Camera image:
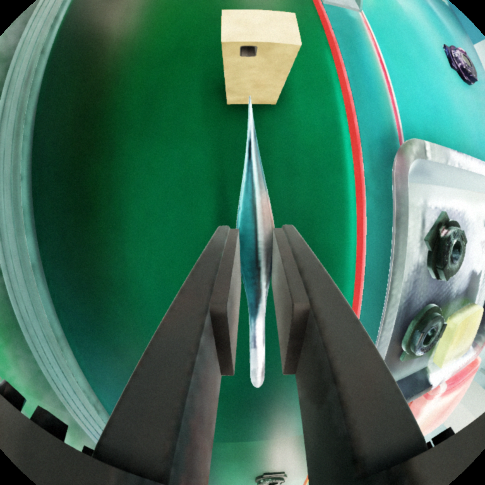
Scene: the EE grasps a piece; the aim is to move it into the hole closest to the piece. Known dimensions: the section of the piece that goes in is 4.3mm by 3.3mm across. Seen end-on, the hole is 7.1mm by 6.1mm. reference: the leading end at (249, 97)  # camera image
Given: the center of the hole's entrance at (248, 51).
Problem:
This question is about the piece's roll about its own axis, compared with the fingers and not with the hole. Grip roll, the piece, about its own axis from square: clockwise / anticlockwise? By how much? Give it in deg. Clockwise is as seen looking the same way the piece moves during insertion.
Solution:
Can't tell exactly from this view: probably between 15.0 degrees clockwise and 24.0 degrees anticlockwise. A closer look or another angle would help.
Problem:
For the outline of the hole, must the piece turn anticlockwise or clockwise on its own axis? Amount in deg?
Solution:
Hard to tell from this view: somewhere between 10.0 degrees clockwise and 29.0 degrees anticlockwise. I'd look again from closer, or from another side.
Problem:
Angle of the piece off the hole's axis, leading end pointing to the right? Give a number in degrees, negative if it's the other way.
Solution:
-0.4
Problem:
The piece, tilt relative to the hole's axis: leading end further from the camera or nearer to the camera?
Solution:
Nearer
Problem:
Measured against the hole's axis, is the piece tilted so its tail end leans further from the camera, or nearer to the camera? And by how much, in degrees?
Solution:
Further, 1.9 degrees
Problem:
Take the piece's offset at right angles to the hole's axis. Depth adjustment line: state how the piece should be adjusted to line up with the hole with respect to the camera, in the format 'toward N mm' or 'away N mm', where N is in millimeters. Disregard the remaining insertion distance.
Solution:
away 1.6 mm
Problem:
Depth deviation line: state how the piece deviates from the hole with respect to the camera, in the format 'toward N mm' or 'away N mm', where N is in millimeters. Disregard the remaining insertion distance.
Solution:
toward 1.6 mm
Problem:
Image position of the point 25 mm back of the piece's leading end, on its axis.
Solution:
(252, 162)
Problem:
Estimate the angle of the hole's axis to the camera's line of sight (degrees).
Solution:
50.7 degrees
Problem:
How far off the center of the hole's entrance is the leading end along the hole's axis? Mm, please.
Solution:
24.1 mm
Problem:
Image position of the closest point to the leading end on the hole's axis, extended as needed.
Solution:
(250, 99)
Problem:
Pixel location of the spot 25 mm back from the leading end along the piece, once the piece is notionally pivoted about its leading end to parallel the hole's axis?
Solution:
(252, 162)
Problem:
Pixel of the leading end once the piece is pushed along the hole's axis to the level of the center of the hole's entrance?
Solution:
(247, 49)
